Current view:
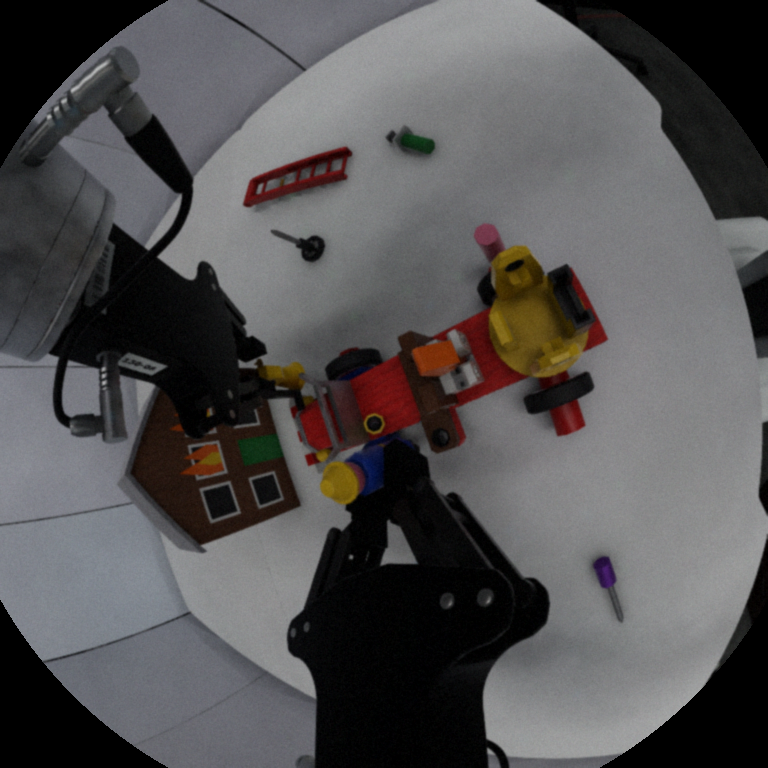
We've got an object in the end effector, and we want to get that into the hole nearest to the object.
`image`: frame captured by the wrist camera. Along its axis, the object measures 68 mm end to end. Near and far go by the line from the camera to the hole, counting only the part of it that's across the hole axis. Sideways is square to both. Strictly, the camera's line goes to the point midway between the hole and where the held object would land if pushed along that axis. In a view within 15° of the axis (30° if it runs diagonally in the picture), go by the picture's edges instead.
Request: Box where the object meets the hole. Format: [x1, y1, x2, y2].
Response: [400, 380, 500, 480]
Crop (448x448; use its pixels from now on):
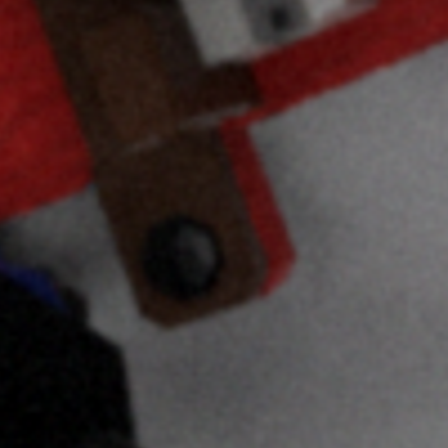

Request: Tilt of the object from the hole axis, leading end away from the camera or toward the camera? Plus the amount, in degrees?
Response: Unclear from this view: probably between 36° toward and 12° away. A closer look or another angle would help.

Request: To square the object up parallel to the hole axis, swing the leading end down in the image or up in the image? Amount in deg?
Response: Can't tell exactly from this view: somewhere between 16° up and 32° down. I'd look again from closer, or from another side.

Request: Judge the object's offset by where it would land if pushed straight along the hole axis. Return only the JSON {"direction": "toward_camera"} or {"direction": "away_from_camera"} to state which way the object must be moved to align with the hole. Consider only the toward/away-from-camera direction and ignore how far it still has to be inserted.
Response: {"direction": "away_from_camera"}

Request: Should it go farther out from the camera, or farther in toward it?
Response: Farther out from the camera, 1.8 mm.

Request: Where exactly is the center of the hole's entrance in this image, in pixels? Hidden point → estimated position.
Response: [181, 259]

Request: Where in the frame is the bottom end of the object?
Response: [72, 308]

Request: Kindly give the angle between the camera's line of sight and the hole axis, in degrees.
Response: 23°

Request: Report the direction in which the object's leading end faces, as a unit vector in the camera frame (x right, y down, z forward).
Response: [0.52, -0.01, 0.86]

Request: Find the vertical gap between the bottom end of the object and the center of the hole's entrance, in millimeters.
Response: 39.7 mm

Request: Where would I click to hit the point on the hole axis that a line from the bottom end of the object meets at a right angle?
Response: [63, 320]

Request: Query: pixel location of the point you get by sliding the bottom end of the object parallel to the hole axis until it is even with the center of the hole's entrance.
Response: [189, 248]
